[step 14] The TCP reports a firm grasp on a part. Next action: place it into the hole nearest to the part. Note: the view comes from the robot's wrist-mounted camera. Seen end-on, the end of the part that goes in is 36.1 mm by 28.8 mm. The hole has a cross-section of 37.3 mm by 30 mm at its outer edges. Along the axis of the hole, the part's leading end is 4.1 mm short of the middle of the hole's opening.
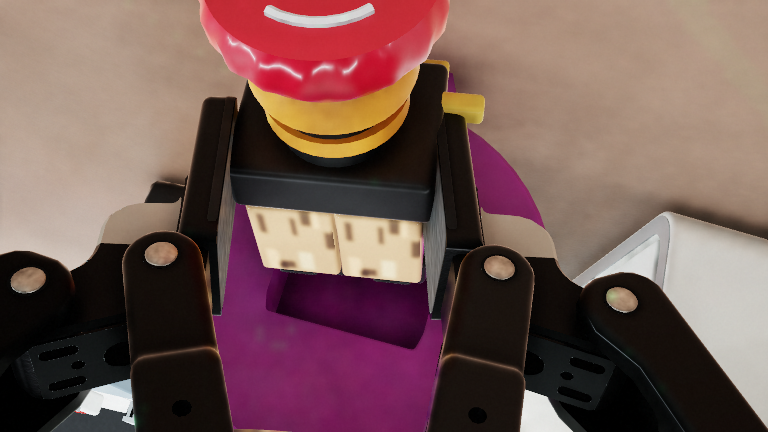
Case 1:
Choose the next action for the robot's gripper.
Tilt the part's tail end 10 degrees toward the camera, pivoting on its leading end. Twist it 8 degrees clockwise, as seen from its tail end. Shift the part 6.9 mm toward the camera. Then slide it straight in.

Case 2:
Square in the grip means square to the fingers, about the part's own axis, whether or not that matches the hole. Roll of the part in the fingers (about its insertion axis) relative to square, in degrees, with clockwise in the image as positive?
8°

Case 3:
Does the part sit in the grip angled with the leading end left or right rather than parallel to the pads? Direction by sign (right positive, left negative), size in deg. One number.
7
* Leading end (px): (352, 235)
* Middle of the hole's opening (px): (357, 268)
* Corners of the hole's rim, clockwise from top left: (300, 191), (450, 230), (418, 351), (260, 308)
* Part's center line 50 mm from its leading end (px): (337, 99)
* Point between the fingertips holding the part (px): (332, 134)
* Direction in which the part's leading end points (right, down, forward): [0.02, 0.52, 0.86]
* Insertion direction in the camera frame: [0.00, 0.35, 0.93]
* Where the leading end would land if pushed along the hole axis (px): (353, 241)
